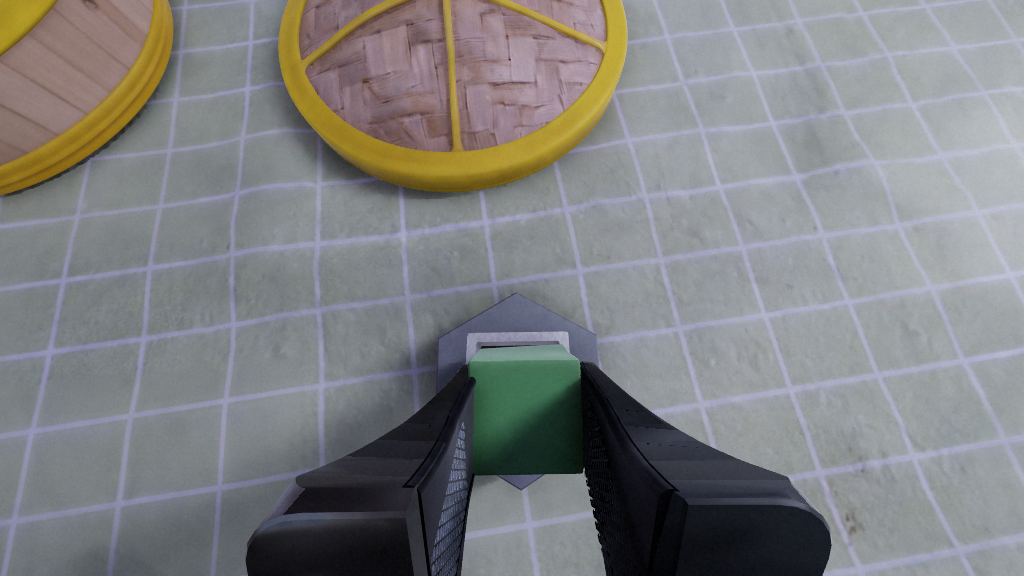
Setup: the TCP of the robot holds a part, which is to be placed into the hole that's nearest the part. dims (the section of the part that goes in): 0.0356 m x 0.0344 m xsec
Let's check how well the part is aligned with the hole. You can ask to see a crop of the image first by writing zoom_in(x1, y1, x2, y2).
zoom_in(460, 290, 640, 470)
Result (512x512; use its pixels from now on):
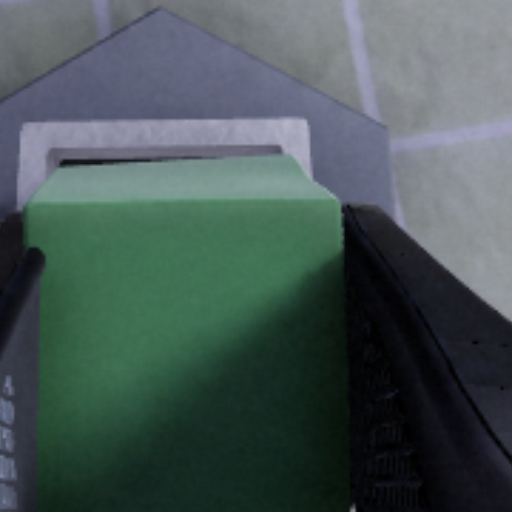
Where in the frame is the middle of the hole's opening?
[166, 267]
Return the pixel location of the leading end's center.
[179, 279]
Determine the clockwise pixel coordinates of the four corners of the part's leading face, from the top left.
[52, 164], [296, 152], [309, 394], [62, 405]
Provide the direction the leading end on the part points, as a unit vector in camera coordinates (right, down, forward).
[0.01, 0.05, 1.00]
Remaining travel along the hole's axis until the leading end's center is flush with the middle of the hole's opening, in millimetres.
Can't tell exactly when looking along the axis: roughly 1 to 16 mm. A look from the side would help.
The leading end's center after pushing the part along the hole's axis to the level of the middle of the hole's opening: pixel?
[178, 277]
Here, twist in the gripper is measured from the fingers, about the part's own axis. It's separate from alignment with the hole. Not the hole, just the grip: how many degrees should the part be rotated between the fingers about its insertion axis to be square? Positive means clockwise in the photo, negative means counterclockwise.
2°
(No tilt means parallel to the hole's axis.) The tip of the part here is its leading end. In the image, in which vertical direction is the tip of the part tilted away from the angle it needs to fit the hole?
Up
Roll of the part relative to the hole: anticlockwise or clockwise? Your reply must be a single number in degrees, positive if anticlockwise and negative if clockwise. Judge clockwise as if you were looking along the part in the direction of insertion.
2
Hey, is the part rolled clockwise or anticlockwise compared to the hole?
anticlockwise
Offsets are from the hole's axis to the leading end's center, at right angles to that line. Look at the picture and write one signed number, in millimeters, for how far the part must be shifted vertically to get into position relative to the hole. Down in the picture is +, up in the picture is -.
-1.4 mm
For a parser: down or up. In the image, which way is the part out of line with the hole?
down
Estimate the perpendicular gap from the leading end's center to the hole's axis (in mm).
2.2
